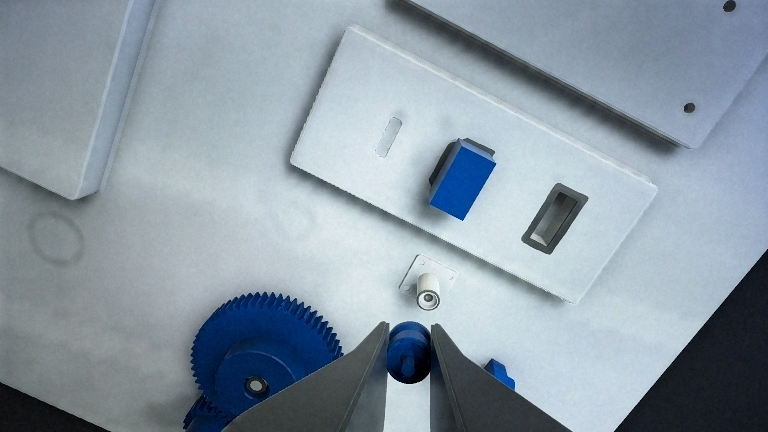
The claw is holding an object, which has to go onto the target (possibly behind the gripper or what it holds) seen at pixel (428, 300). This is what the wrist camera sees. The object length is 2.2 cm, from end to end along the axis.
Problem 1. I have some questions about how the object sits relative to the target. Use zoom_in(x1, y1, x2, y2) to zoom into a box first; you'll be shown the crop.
zoom_in(330, 242, 520, 432)
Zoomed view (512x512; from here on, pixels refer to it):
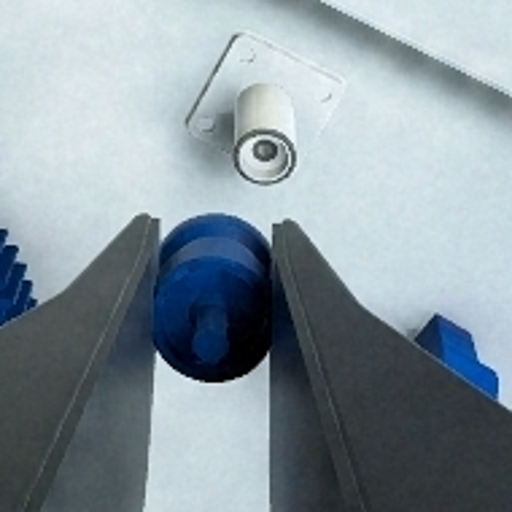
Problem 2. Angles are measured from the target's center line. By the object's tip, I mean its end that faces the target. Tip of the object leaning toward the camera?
No
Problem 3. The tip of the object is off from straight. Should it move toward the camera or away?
toward
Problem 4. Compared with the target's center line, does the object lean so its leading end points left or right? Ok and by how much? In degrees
0°
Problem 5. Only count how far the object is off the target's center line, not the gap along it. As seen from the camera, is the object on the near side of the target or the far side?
far
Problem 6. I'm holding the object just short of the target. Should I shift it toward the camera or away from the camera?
I should shift it toward the camera.
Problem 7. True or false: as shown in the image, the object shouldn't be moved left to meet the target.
True
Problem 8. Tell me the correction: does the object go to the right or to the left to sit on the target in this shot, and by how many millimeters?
To the right, 6 millimeters
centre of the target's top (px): (264, 158)
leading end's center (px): (215, 274)
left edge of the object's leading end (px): (152, 271)
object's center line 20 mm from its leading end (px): (210, 339)
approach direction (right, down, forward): [0.08, -0.30, 0.95]
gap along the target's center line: 24 mm
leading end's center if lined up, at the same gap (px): (265, 257)
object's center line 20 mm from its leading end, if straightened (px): (209, 385)
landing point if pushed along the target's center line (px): (221, 174)
